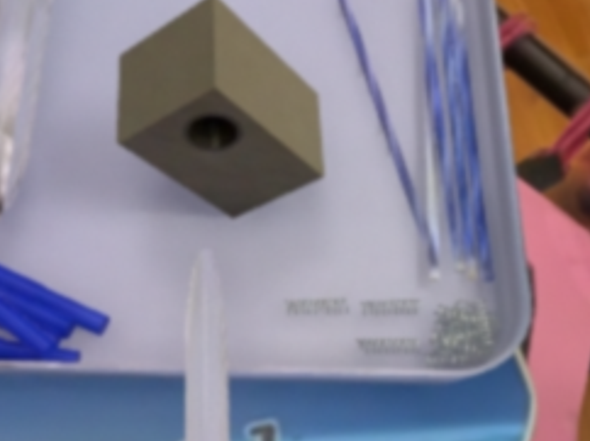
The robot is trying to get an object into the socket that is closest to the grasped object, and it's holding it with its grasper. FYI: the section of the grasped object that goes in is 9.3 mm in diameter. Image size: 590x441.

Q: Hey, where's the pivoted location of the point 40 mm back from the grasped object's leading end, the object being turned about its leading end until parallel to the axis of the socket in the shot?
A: [208, 406]

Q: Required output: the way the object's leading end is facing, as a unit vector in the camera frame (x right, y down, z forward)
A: [-0.04, -0.94, 0.34]

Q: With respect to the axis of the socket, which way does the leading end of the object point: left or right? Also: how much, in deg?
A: 0 degrees

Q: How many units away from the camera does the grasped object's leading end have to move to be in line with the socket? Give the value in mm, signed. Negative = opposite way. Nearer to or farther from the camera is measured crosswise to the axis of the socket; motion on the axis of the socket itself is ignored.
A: -3.9

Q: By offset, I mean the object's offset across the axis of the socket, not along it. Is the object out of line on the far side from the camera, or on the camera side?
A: On the far side from the camera, 3.9 mm.

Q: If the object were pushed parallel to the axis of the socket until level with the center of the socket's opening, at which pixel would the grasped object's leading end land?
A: [203, 142]

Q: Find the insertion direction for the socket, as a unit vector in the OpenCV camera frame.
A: [-0.05, -0.93, 0.36]

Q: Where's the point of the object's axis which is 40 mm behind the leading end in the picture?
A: [207, 406]

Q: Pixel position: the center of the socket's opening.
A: [212, 132]

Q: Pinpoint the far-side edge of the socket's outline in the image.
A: [213, 148]

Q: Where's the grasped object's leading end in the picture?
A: [205, 252]
